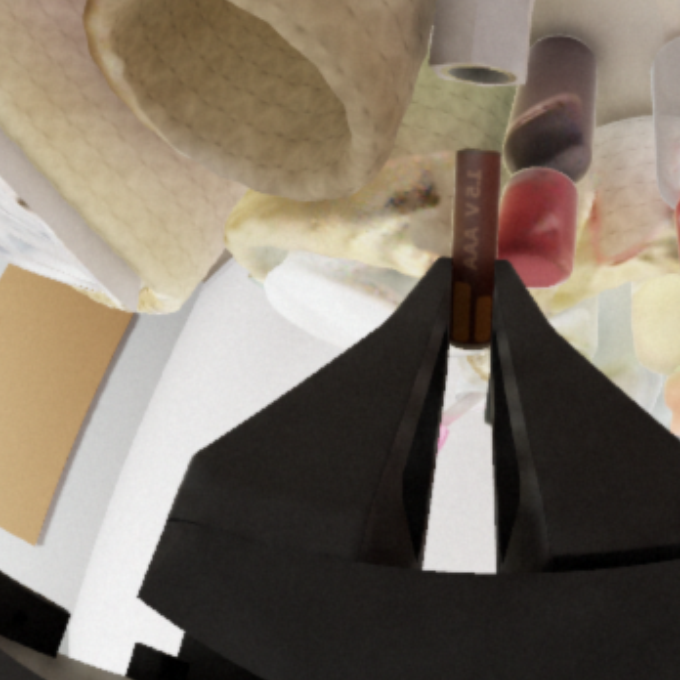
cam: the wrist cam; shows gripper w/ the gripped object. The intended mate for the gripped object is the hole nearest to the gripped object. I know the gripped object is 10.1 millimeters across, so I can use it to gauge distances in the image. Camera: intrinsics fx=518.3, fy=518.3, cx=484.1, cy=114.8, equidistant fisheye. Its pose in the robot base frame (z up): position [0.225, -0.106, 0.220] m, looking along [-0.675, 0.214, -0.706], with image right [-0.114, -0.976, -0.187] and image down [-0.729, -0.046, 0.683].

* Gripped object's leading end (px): (478, 150)
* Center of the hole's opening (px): (478, 75)
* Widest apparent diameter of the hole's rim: 62 px
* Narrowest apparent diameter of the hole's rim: 14 px
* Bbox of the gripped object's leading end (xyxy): [455, 148, 501, 152]
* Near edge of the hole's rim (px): (479, 67)
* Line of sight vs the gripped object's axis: 86°
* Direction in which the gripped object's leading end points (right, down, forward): [0.04, -0.99, 0.13]
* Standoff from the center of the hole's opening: 18.4 mm
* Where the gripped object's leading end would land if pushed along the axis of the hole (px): (486, 69)
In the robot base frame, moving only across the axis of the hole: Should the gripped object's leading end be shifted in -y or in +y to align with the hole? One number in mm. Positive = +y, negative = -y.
3.2
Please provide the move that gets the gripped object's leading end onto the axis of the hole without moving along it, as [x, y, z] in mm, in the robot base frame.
[-4.9, 3.2, -3.7]
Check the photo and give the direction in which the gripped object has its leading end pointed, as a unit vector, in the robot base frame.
[0.63, 0.03, -0.78]
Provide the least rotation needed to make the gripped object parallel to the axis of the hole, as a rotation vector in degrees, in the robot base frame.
[-2, 2, -2]
